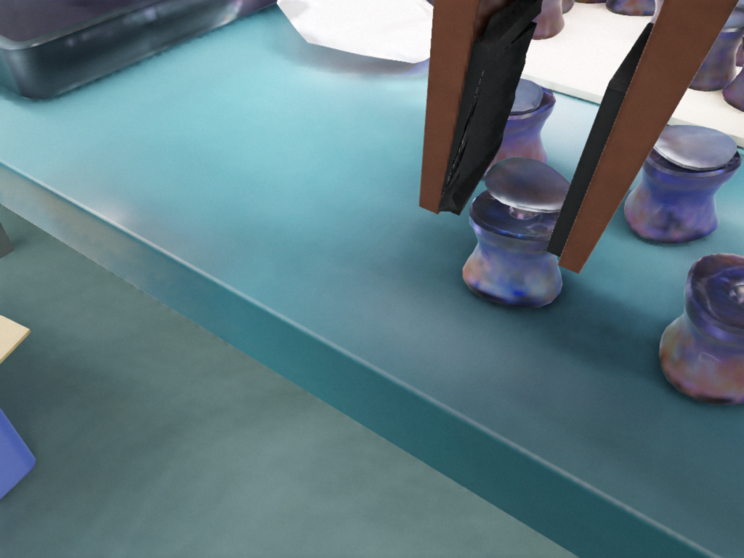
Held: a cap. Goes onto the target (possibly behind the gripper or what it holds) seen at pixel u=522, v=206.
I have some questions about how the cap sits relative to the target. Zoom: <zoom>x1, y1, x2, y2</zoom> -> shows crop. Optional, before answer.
<zoom>420, 100, 640, 320</zoom>
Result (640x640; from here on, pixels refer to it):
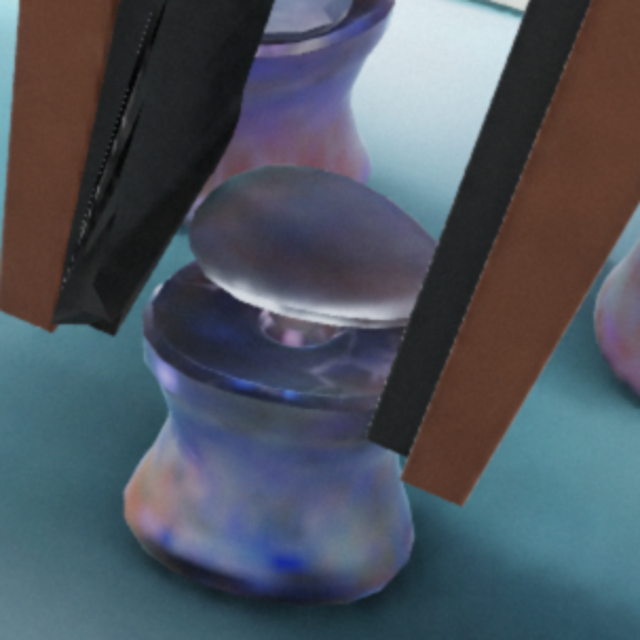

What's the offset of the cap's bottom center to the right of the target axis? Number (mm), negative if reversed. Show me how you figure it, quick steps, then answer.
Bottom at (317, 252), target at (299, 311)
Gap along the axis ≈ 5.4 mm
Pushed straight on, it lands at (308, 310)
Its miss has a component of 9.2 px right
Scale that way ≈ 13.22 px/mm
Offset = 9.2 / 13.22 = 0.7 mm
Answer: 0.7

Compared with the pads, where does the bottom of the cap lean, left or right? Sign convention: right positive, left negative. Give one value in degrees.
0

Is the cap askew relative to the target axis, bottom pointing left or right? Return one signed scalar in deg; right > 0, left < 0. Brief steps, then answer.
Bottom at (317, 252)
10 mm back along its center line: (356, 137)
If it were straight, that would be at (334, 136)
The difference has a component of 22.1 px right
At about 14.26 px/mm, that's 22.1 / 14.26 = 1.5 mm
Its tail end leans asin(1.5 / 10) = 9° that way, so its bottom points left
Answer: -9

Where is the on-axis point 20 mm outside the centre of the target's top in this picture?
(332, 79)

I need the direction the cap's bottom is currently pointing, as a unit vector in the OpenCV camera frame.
[-0.12, 0.73, 0.68]
